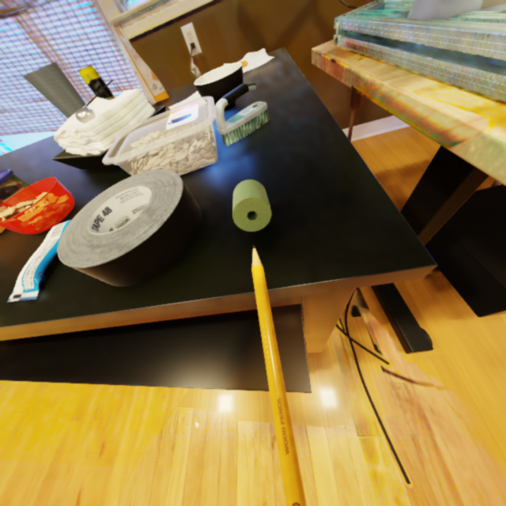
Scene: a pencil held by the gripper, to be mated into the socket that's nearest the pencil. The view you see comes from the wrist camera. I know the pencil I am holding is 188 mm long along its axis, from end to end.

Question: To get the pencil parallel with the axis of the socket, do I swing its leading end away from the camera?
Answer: Yes
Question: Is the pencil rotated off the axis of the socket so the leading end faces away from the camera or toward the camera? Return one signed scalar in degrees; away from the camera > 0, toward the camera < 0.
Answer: -20
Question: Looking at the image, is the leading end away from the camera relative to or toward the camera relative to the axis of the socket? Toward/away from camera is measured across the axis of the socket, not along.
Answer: Toward
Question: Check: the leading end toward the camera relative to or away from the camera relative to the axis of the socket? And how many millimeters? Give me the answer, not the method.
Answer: Toward, 4 mm
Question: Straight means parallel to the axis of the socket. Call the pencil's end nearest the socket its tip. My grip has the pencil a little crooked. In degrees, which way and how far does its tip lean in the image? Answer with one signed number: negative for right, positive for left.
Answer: 2°
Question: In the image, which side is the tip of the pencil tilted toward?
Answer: Left
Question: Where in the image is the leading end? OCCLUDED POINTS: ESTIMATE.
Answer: (253, 245)
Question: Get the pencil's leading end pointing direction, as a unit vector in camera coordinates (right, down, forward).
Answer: [-0.14, -0.88, 0.46]
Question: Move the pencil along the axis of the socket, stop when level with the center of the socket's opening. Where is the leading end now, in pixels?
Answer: (249, 212)
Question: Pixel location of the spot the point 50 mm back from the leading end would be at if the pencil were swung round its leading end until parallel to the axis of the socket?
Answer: (261, 310)
